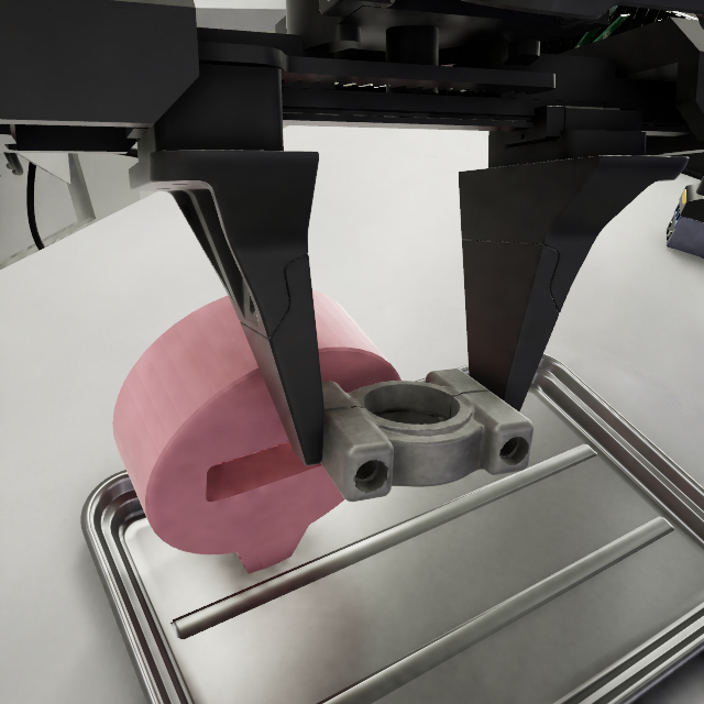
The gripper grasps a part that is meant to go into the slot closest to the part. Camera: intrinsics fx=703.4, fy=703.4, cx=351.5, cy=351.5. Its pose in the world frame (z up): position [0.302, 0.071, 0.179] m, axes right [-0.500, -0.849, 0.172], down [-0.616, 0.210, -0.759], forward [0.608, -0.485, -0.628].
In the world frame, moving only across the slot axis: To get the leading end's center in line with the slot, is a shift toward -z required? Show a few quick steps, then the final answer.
Move to the right ≈ -32.1 mm, along [0.00, -0.85, 0.52]
Move away from the viewer ≈ 19.2 mm, along [0.00, -0.52, -0.85]
z: -32.1 × 0.52 + 19.2 × -0.85 = -33.0 mm
So: yes

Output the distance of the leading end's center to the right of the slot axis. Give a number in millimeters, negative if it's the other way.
+32.1

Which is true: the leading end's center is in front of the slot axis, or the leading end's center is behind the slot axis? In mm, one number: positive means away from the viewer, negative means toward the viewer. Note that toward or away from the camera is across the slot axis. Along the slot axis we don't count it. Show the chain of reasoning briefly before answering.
Leading end at [378, 396], slot at [286, 460]
Gap along the axis ≈ 13.0 mm
Pushed straight in, it lands at [354, 366]
Its miss has a component of 37.4 px toward the viewer
Scale that way ≈ 1.95 px/mm
Offset = 37.4 / 1.95 = 19.2 mm
So: -19.2

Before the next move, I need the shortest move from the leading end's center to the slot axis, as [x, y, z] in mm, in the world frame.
[0.0, 17.5, -33.0]

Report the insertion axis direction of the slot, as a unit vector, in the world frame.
[1.00, 0.00, 0.00]

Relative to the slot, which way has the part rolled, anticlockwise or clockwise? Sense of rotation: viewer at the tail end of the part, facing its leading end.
clockwise

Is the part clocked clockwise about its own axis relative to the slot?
yes

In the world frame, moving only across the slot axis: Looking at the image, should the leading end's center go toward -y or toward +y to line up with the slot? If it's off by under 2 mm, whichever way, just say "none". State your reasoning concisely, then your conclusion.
Move to the right ≈ -32.1 mm, along [0.00, -0.85, 0.52]
Move away from the viewer ≈ 19.2 mm, along [0.00, -0.52, -0.85]
y: -32.1 × -0.85 + 19.2 × -0.52 = 17.3 mm
So: +y

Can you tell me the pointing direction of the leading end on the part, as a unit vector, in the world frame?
[0.92, -0.19, -0.35]

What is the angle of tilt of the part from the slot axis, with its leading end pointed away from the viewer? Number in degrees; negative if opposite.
+24
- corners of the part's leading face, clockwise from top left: [295, 382], [456, 365], [452, 408], [294, 429]
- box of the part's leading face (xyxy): [294, 365, 456, 429]
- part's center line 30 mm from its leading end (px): [427, 445]
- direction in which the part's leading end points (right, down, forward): [-0.36, -0.34, 0.87]
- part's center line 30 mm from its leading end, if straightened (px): [441, 475]
